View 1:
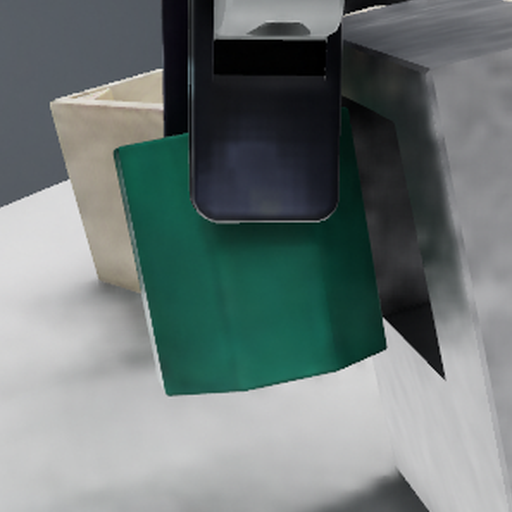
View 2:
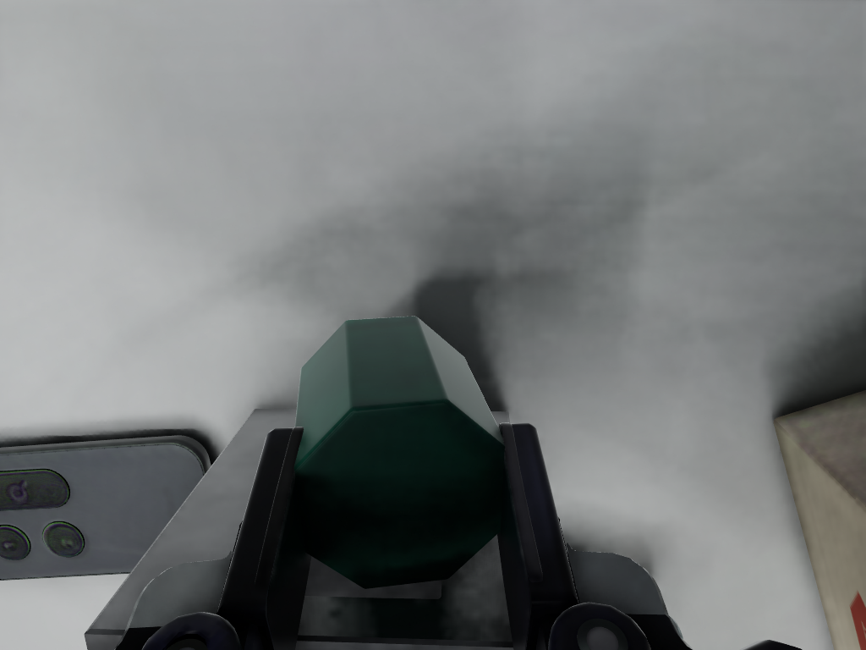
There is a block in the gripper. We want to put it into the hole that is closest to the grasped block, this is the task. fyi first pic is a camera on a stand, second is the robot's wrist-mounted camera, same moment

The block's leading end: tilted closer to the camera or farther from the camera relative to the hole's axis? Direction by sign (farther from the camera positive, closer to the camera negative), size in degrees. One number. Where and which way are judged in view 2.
5.0

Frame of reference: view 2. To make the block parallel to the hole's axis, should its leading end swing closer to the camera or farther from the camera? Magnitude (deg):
5.0° closer

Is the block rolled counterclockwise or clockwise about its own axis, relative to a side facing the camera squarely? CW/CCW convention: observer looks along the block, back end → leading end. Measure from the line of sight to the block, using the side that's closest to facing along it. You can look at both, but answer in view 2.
counterclockwise

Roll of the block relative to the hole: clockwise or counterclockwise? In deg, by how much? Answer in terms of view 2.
10.8° counterclockwise

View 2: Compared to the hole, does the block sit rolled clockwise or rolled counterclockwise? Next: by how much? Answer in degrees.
10.8° counterclockwise

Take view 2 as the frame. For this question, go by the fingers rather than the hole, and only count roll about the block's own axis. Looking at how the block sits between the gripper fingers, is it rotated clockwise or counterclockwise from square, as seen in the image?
Counterclockwise

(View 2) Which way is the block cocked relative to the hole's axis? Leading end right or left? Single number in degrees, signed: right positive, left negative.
1.0

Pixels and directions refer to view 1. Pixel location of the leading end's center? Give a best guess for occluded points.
(358, 227)

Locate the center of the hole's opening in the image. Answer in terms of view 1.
(386, 228)

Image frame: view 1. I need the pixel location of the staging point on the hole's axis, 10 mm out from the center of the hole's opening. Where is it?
(327, 244)

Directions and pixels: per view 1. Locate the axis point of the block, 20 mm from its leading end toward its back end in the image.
(241, 248)

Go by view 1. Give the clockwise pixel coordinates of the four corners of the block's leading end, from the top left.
(327, 112), (351, 105), (391, 350), (365, 339)

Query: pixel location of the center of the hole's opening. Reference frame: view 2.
(354, 527)

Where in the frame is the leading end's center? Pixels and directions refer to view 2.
(397, 514)

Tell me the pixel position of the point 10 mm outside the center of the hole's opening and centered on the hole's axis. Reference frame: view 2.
(352, 485)

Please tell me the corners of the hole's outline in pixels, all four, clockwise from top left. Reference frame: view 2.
(291, 474), (447, 477), (440, 599), (231, 593)

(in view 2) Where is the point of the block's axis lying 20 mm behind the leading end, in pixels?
(393, 432)

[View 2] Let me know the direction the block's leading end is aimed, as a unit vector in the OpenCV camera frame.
[0.02, 0.92, 0.38]

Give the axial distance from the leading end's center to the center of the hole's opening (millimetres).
2.6

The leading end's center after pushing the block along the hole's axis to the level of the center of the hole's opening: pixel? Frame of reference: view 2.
(397, 524)

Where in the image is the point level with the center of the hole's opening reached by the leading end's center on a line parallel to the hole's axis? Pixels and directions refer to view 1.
(373, 223)

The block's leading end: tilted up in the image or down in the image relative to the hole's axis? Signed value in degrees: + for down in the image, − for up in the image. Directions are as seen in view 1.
4.9
